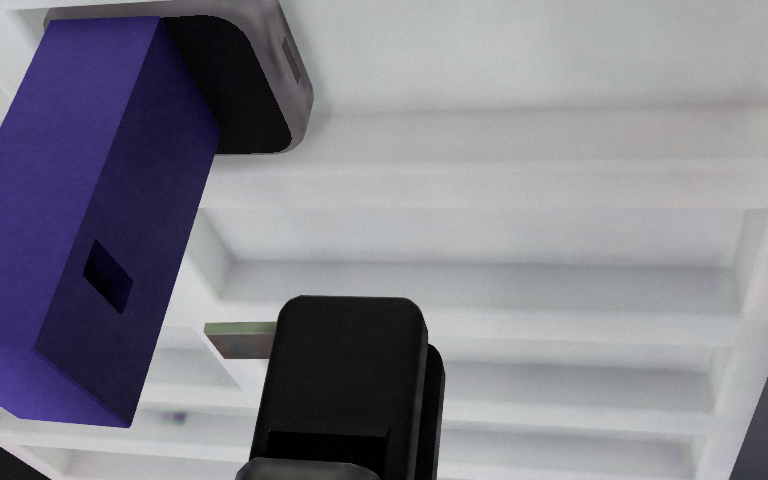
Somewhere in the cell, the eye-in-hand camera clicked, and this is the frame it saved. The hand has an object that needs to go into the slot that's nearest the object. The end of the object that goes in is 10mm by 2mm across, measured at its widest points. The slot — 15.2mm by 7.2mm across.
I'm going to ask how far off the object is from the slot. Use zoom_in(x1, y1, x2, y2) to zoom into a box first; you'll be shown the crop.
zoom_in(0, 50, 430, 480)
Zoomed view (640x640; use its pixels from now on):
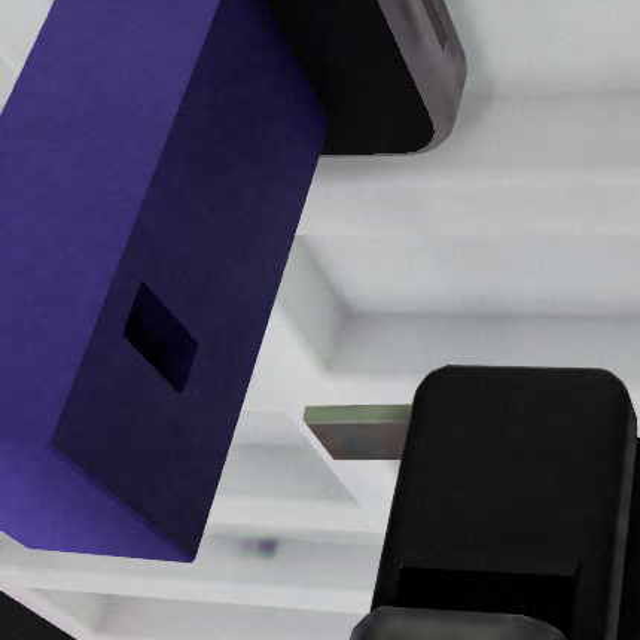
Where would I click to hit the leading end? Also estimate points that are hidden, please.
[318, 434]
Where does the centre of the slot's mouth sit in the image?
[162, 339]
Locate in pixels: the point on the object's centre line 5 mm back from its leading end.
[363, 433]
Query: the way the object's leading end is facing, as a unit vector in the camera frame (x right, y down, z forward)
[-0.99, 0.03, 0.16]
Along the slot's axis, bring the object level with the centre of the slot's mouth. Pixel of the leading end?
[123, 422]
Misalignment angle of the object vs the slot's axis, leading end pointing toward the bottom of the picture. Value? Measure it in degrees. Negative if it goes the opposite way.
4
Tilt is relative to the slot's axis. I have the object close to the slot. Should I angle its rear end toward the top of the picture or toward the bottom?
Bottom
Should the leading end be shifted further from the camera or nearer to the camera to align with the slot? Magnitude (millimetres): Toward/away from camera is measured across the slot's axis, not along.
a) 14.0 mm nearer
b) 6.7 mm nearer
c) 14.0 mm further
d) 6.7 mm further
d
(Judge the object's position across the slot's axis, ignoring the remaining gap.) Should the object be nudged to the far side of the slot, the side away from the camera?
Yes
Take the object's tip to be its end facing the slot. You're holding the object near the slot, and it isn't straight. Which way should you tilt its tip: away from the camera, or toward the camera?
away
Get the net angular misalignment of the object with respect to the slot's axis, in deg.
6
